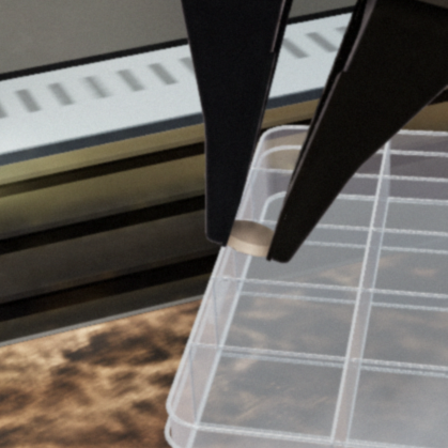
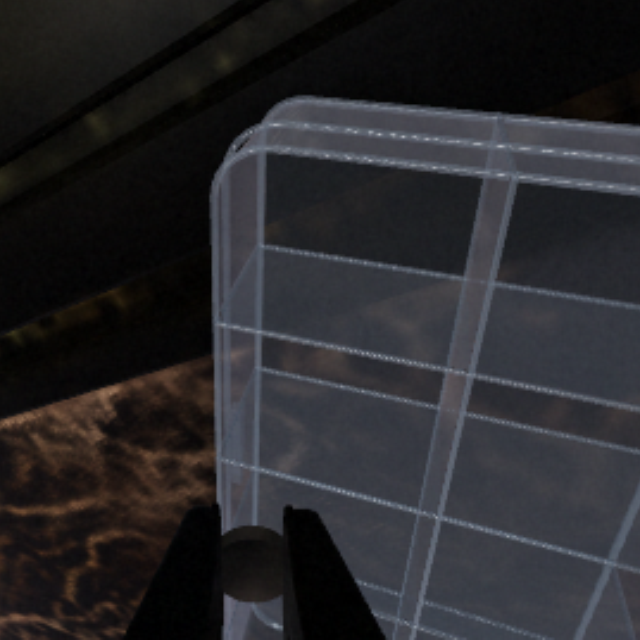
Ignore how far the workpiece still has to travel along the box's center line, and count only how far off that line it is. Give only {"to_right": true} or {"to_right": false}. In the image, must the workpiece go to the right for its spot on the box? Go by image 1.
{"to_right": true}

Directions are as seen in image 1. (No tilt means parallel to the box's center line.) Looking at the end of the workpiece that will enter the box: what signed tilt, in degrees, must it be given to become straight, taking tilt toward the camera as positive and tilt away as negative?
-7°

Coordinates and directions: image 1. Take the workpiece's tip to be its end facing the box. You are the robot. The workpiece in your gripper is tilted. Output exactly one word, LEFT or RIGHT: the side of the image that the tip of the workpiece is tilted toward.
LEFT

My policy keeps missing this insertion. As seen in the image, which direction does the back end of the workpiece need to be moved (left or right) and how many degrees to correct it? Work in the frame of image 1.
Left, 16 degrees
